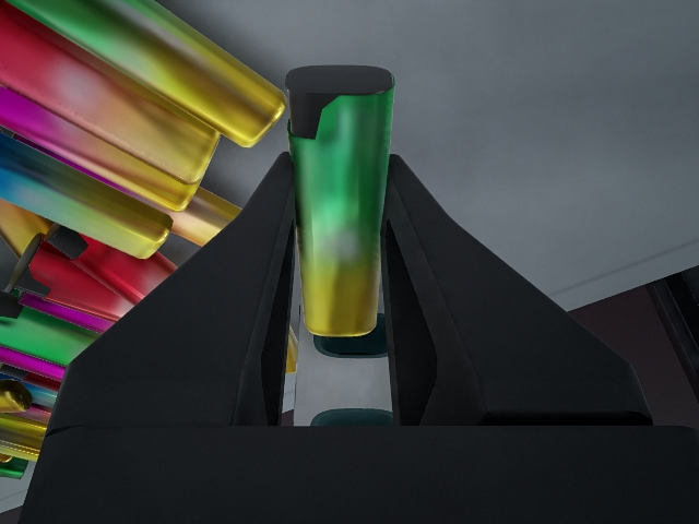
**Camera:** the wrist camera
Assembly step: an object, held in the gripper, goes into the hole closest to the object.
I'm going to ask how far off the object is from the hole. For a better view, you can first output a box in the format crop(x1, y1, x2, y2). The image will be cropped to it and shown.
crop(190, 80, 550, 440)
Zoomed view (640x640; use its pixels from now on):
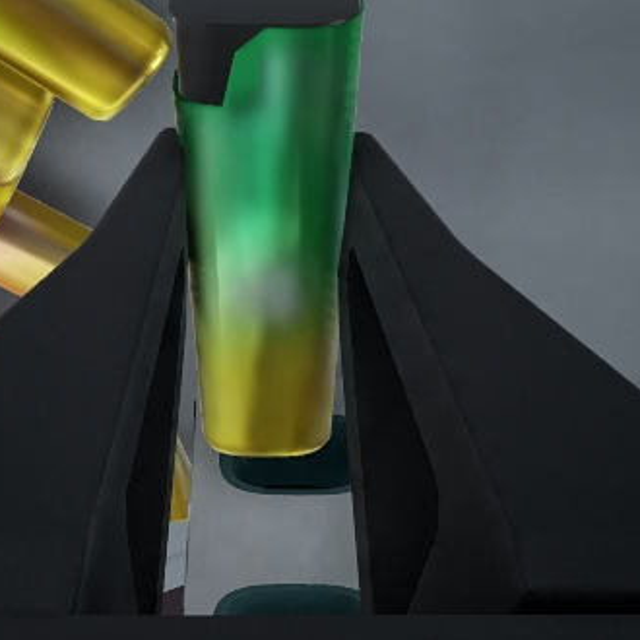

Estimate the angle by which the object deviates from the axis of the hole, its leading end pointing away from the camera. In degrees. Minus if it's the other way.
-12

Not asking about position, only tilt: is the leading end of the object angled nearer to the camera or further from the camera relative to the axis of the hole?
Nearer

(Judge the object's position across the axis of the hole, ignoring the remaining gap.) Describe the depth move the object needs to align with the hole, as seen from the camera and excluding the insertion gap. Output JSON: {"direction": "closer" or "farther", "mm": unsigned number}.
{"direction": "farther", "mm": 2.9}

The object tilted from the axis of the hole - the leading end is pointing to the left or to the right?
Right

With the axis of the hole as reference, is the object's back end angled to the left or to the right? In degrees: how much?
Left, 2°

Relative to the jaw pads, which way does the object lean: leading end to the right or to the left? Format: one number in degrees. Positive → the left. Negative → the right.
-3
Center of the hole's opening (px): [297, 453]
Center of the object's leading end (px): [266, 434]
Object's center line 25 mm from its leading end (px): [266, 336]
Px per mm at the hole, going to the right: 5.6
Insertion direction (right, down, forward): [-0.03, 0.48, 0.88]
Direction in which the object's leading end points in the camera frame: [-0.01, 0.66, 0.75]
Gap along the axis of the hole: 14.7 mm
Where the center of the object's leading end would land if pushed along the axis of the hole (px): [265, 466]
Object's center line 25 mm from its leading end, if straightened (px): [269, 368]
